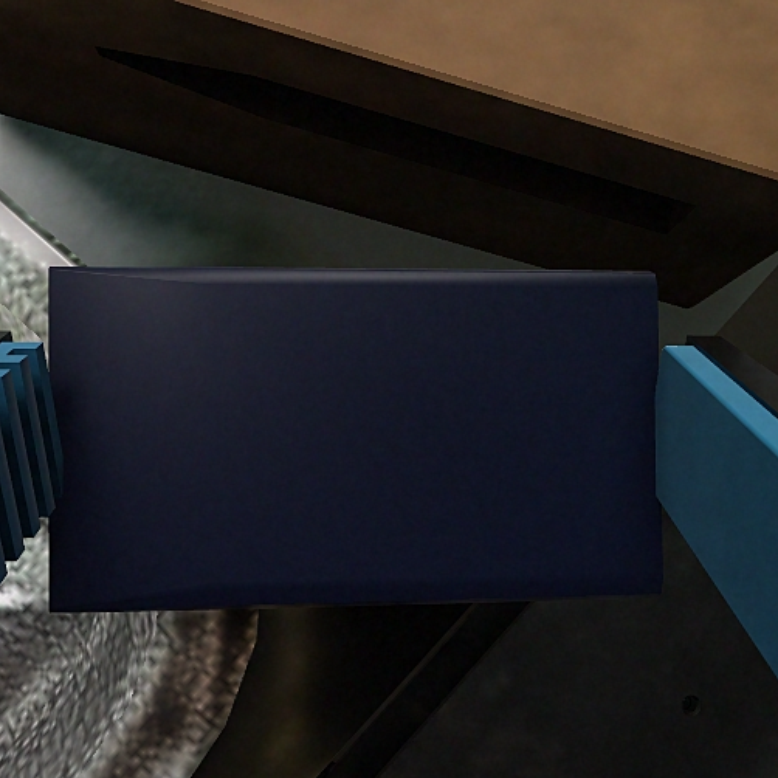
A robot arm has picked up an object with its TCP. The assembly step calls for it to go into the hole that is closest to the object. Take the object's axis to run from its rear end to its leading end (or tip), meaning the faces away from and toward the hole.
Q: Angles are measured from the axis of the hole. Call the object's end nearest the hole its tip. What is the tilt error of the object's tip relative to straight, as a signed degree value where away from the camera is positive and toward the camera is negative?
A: -3°
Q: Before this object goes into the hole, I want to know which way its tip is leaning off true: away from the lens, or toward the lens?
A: Toward the lens
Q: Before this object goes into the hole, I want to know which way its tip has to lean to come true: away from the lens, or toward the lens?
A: Away from the lens
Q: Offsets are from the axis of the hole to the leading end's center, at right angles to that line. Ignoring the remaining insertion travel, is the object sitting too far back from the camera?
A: No.
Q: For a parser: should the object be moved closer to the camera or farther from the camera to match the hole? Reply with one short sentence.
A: It should be moved farther from the camera.
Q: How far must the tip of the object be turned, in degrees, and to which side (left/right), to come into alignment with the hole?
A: 16 degrees, right
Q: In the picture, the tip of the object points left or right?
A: left
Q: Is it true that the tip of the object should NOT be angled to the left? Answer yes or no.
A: yes
